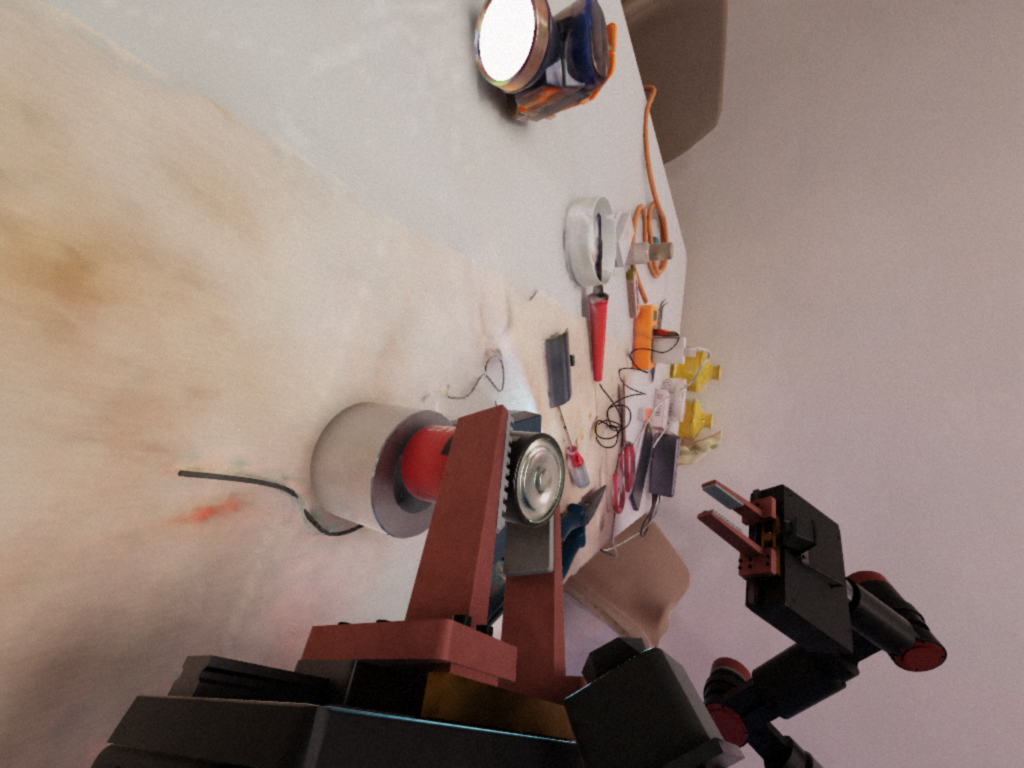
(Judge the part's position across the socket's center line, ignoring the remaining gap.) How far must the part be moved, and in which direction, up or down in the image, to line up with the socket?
5.4 mm down
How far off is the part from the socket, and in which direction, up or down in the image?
5.4 mm up
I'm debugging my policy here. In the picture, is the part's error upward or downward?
Upward
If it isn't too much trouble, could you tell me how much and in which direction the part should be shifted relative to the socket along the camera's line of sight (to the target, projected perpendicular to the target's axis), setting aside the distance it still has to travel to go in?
2.4 mm away from the camera
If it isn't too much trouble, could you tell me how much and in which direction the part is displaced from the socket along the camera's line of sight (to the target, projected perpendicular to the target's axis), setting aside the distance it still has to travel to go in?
2.4 mm toward the camera
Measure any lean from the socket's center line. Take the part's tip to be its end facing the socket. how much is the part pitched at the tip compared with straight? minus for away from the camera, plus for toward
-10°
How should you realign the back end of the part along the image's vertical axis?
Tilt it down
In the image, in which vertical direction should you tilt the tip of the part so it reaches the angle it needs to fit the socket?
Up
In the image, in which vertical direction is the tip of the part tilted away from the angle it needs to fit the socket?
Down
